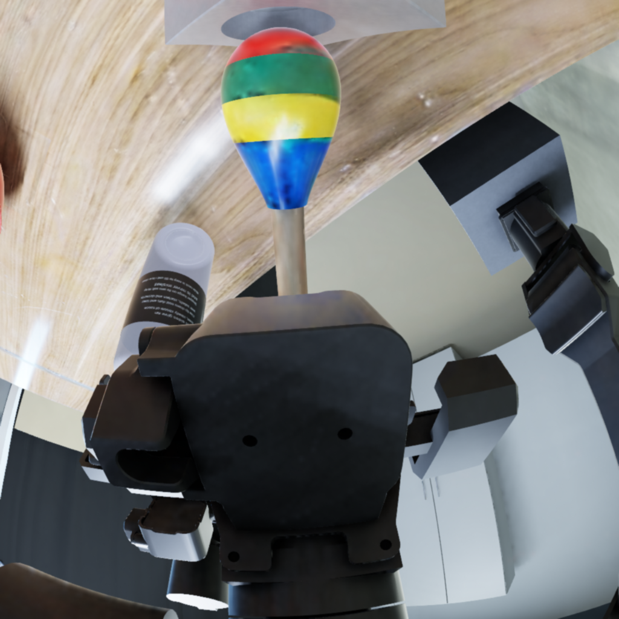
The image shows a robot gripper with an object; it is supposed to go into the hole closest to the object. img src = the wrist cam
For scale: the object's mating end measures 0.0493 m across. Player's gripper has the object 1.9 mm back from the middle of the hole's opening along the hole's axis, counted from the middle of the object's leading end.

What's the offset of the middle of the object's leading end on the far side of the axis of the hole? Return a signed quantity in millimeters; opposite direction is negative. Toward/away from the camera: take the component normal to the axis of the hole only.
0.0

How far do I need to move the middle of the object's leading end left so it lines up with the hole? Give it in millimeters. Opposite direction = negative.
-0.2
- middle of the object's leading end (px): [278, 29]
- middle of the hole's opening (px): [278, 26]
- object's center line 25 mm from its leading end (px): [280, 77]
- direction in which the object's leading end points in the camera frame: [-0.04, -0.85, -0.53]
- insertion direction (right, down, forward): [-0.04, -0.85, -0.53]
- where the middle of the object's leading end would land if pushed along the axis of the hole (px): [277, 26]
